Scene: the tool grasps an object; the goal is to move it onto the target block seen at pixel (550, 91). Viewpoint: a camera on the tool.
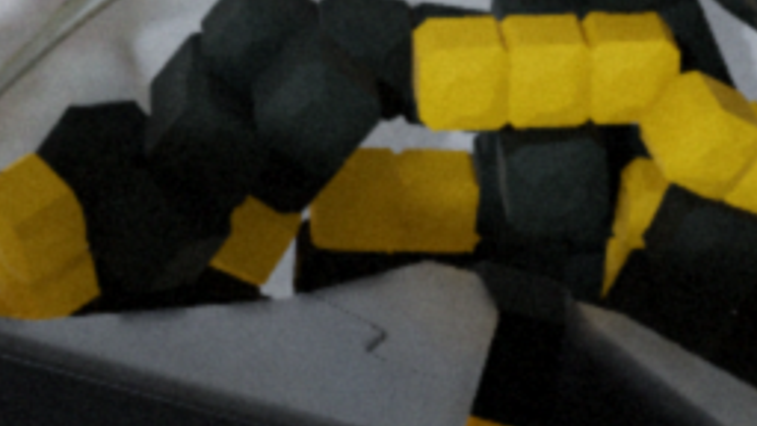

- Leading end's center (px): [505, 323]
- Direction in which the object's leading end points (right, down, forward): [0.02, -0.37, 0.93]
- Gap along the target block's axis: 34.6 mm
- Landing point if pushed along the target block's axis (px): [452, 93]

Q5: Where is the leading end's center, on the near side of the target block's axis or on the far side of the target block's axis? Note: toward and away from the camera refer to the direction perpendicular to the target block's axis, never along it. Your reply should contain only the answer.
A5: Near side

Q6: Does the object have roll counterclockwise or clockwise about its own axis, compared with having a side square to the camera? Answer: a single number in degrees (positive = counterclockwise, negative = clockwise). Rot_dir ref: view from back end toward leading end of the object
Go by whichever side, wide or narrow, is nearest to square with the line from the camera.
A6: -17

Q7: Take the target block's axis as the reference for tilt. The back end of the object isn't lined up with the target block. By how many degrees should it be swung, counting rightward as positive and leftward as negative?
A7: +6°

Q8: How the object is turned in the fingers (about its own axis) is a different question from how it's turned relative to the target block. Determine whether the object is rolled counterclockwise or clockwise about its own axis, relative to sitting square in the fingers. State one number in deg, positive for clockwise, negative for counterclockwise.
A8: 1

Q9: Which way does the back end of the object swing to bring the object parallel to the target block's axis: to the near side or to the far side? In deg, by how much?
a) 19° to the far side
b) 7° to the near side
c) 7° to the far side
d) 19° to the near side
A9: c
